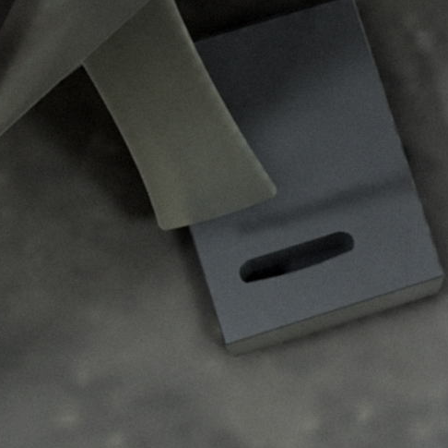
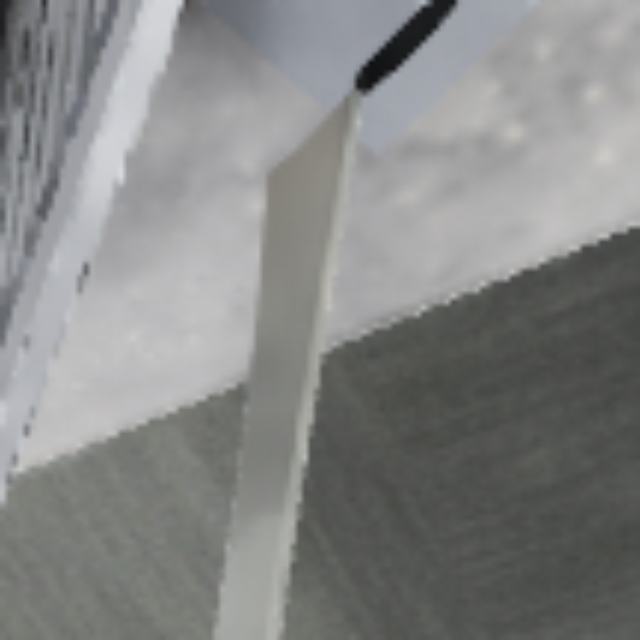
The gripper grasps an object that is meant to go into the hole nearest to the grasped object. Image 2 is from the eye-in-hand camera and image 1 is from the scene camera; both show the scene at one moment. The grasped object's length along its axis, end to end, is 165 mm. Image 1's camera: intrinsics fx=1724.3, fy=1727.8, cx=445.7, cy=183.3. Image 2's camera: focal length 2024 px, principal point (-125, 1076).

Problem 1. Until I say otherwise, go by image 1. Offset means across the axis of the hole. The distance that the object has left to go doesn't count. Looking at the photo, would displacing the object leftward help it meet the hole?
No
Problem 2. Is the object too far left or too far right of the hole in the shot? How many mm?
Left, 9 mm
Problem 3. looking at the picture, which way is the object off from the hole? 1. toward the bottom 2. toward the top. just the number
2
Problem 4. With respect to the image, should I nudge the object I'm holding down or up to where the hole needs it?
down
